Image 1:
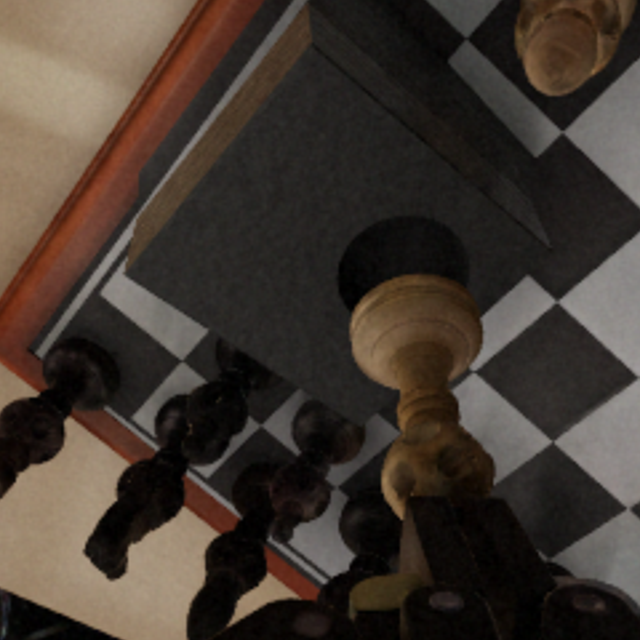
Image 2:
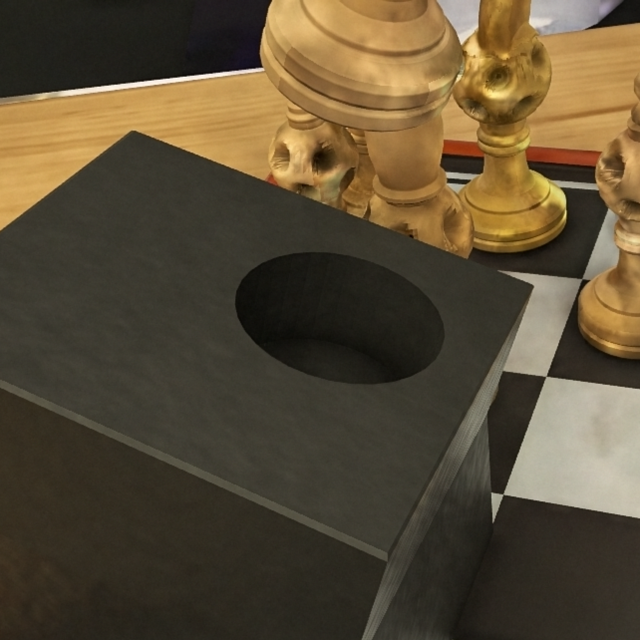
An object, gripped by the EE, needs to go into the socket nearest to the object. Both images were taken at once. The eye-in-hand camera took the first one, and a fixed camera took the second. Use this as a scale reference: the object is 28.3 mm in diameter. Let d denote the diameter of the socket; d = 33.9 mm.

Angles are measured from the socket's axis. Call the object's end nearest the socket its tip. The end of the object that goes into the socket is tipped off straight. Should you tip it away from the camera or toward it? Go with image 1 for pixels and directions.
away
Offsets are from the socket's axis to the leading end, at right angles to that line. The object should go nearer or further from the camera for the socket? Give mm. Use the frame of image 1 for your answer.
Further, 10.2 mm.
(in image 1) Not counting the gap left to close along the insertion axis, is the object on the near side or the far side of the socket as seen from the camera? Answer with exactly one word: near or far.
near
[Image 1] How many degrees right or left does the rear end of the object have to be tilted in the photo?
3° right.
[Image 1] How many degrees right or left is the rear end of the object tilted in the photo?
3° left.
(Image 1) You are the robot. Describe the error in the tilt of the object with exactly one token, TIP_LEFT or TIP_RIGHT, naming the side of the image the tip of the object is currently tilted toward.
TIP_RIGHT
